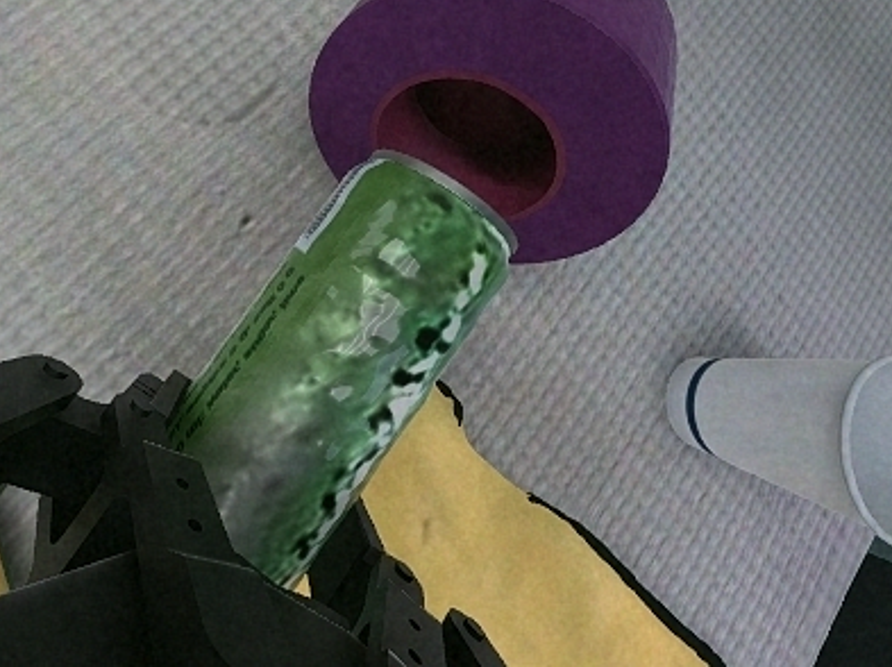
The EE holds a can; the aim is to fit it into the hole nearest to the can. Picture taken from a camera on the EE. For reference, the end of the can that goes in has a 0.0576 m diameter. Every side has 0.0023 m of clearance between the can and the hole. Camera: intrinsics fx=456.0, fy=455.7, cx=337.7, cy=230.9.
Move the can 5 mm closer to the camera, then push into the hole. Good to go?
Not yet. That move goes the wrong way. Tilt the can's rear end 11° right and 25° closer to the camera, pivoting on its leading end. Move the can 5 mm farther from the camera. Then slide it straight in.
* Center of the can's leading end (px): (441, 202)
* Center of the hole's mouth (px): (459, 157)
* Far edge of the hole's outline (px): (436, 209)
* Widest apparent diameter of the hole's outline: 185 px
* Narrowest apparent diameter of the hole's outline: 135 px
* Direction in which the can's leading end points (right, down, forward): [0.59, -0.81, 0.08]
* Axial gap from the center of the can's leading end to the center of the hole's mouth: 26 mm
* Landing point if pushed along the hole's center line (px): (465, 148)
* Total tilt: 27°
